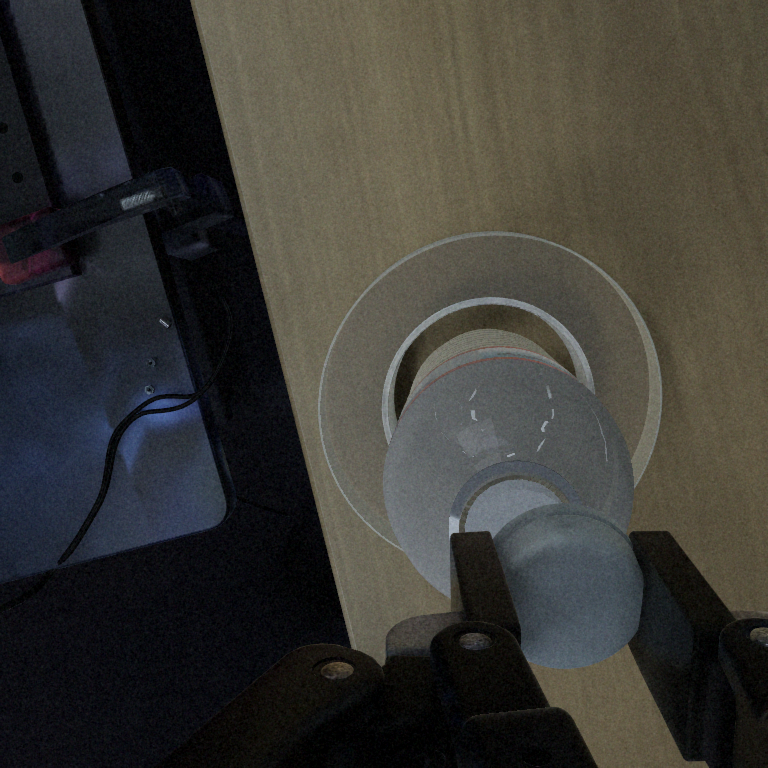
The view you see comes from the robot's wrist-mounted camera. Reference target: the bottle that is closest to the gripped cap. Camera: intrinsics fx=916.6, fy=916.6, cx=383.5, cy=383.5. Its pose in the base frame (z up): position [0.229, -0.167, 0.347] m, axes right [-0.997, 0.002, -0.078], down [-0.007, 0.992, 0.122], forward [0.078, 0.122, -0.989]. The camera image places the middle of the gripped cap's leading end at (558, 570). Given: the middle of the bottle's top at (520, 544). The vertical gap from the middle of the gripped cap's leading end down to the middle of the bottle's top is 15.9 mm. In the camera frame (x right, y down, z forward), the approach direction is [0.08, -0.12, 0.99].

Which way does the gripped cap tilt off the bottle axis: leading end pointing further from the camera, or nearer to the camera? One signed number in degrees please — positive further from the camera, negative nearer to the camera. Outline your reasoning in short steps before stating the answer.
If it were straight, the gripped cap would be seen about 19° from end-on
It's seen about 34° from end-on
Its tail end leans 34 - 19 = 15° further from the camera, so its leading end points nearer to the camera
Answer: -15
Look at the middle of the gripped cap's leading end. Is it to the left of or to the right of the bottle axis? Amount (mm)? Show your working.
Leading end at (558, 570), bottle at (520, 544)
Gap along the axis ≈ 15.9 mm
Pushed straight on, it lands at (549, 544)
Its miss has a component of 27.4 px to the right
Scale that way ≈ 5.03 px/mm
Offset = 27.4 / 5.03 = 5.4 mm
Answer: Right, 5.4 mm
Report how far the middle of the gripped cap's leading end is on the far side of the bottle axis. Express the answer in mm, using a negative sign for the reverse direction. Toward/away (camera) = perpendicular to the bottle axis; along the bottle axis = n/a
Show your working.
Leading end at (558, 570), bottle at (520, 544)
Gap along the axis ≈ 15.9 mm
Pushed straight on, it lands at (549, 544)
Its miss has a component of 8.1 px further from the camera
Scale that way ≈ 4.88 px/mm
Offset = 8.1 / 4.88 = 1.7 mm
Answer: +1.7
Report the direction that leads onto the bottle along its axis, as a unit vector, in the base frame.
[0.00, 0.00, -1.00]
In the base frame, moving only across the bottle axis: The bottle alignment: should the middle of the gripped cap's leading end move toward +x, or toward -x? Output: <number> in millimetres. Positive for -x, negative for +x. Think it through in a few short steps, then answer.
Move to the right ≈ -5.4 mm, along [-0.96, -0.29, 0.00]
Move further from the camera ≈ -1.7 mm, along [-0.29, 0.96, 0.00]
x: -5.4 × -0.96 + -1.7 × -0.29 = 5.7 mm
Answer: -5.7
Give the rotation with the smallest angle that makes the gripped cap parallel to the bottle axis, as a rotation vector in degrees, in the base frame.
[14, 4, 0]
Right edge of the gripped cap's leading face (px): (634, 551)
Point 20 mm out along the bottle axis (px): (528, 577)
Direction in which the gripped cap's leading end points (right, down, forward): [0.00, -0.36, 0.93]
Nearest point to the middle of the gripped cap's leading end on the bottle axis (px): (527, 569)
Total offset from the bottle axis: 5.7 mm
